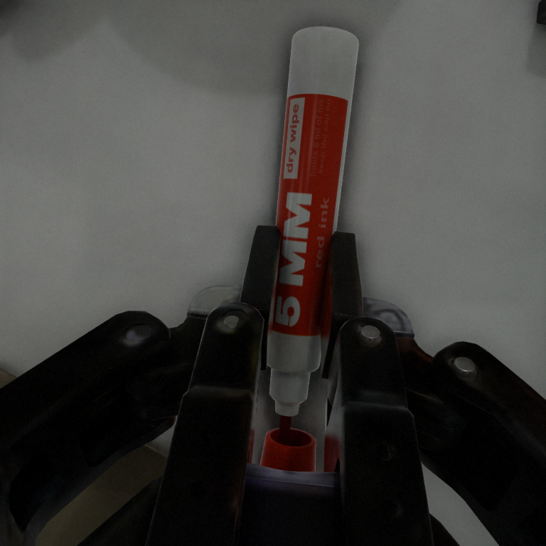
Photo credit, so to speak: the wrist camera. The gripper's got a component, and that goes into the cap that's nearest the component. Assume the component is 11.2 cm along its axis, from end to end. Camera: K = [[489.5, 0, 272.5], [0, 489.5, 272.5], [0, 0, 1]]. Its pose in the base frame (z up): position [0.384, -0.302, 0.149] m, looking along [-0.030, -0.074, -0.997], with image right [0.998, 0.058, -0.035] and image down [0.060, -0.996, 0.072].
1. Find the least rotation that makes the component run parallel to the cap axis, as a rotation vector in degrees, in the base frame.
[-2, 0, 0]
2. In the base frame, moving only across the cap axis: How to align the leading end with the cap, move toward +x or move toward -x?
+x
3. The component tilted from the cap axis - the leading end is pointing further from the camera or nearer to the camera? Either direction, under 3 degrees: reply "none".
none
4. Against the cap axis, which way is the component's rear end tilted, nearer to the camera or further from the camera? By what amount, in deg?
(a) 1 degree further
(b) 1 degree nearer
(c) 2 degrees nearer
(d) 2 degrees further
c
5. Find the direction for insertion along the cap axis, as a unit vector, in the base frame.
[-0.04, -1.00, 0.00]
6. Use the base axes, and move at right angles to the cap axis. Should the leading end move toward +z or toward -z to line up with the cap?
+z
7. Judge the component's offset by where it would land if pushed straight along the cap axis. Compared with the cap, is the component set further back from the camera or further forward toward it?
Further back
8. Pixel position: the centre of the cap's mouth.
(290, 437)
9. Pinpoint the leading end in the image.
(284, 431)
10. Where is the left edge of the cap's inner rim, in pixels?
(270, 434)
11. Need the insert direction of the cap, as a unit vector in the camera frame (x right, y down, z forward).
[-0.10, 0.99, 0.08]
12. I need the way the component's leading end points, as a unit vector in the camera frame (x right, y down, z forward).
[-0.10, 0.99, 0.11]
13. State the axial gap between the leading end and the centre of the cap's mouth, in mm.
1 mm
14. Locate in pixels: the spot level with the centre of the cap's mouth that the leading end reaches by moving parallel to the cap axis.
(284, 434)
